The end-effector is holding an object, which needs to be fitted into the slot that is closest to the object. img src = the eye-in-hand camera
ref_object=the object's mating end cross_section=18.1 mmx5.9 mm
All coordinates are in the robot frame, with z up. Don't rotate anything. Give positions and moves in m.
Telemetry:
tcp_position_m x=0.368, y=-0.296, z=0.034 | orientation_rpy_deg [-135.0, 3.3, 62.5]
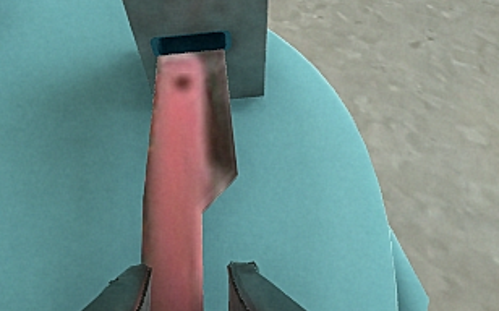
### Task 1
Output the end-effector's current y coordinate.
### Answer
-0.296
